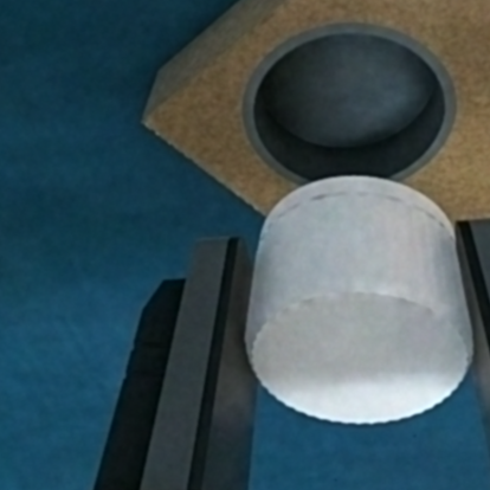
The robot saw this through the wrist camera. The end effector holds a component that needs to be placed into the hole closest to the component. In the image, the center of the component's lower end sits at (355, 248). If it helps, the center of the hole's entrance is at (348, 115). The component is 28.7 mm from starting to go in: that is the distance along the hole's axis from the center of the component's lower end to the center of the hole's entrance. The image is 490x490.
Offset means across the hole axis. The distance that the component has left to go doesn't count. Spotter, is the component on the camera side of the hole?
No
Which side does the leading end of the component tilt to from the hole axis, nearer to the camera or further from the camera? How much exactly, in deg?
0°
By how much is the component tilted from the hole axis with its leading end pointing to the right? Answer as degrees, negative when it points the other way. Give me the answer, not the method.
1
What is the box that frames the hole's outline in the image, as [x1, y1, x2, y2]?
[253, 33, 445, 185]
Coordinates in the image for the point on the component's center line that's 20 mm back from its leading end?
(360, 361)
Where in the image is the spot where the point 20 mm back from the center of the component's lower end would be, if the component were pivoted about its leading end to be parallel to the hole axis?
(361, 360)
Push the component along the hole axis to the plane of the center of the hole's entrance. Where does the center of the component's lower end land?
(348, 135)
